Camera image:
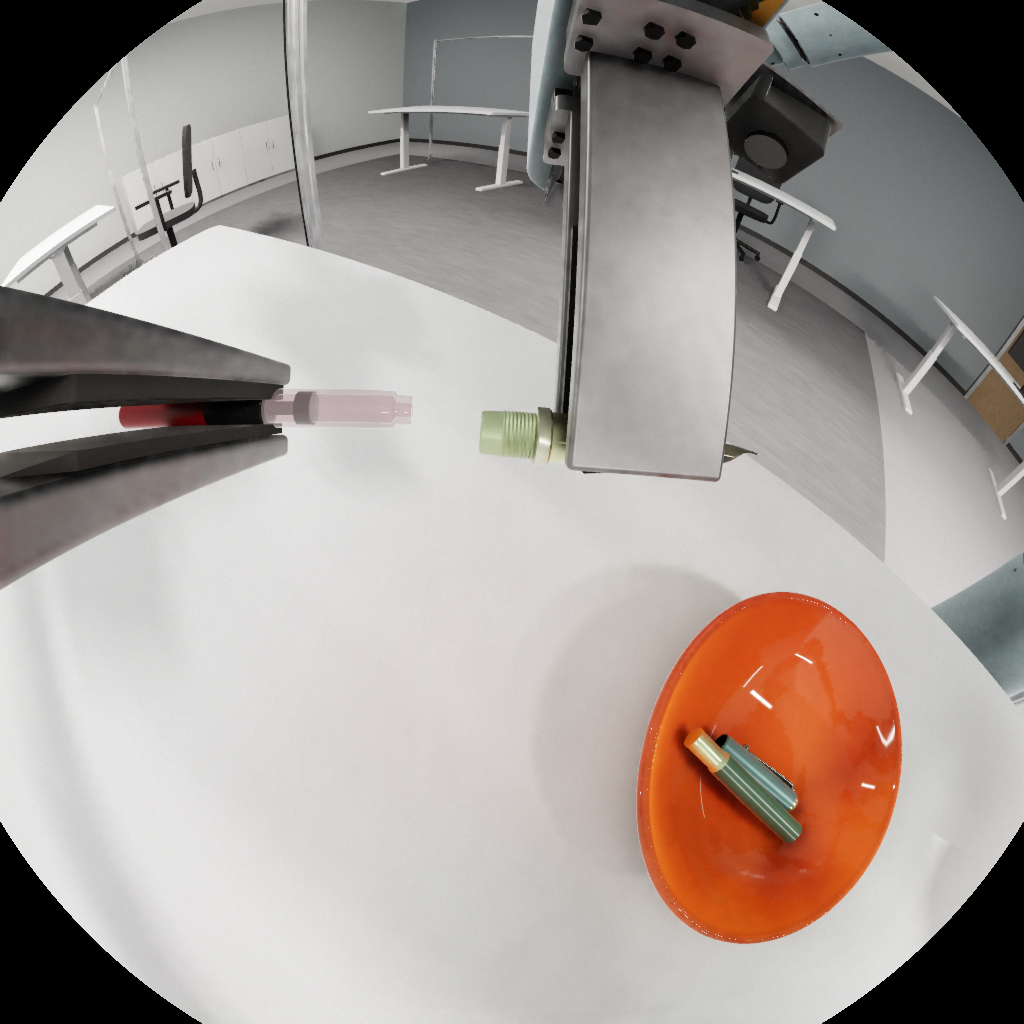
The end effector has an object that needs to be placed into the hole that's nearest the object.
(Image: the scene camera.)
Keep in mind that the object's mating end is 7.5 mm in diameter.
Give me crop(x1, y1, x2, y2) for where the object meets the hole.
crop(240, 250, 550, 560)
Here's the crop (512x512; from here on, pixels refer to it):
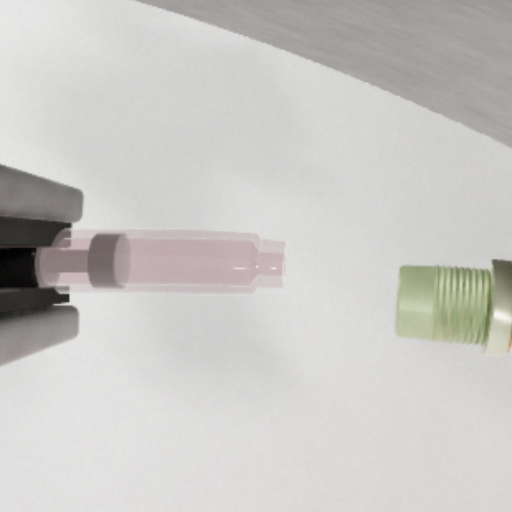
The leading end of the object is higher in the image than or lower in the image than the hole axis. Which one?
Higher
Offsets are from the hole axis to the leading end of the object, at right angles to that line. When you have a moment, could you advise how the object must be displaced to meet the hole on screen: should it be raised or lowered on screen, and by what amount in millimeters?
Lowered, 3.5 mm
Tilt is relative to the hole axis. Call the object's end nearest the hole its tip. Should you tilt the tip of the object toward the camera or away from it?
toward
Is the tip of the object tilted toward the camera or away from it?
away
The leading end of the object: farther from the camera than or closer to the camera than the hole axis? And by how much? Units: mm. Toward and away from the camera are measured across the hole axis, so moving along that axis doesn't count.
Can't tell exactly from this view: somewhere between 6.0 mm closer and 16.0 mm farther. A closer look or another angle would help.
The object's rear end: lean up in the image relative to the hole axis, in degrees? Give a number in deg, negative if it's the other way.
0
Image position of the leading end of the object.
(285, 264)
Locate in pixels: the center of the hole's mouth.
(397, 301)
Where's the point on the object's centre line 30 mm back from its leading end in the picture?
(45, 261)
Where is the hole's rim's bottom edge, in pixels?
(395, 332)
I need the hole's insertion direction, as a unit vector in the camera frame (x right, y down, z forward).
[1.00, 0.06, 0.06]
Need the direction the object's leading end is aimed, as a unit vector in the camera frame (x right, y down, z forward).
[0.99, 0.04, 0.16]
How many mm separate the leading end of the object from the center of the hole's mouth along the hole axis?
13.2 mm
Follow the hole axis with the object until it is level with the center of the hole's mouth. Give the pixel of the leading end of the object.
(399, 270)
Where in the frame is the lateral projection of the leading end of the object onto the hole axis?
(284, 295)
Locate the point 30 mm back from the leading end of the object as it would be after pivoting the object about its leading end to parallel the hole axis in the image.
(57, 262)
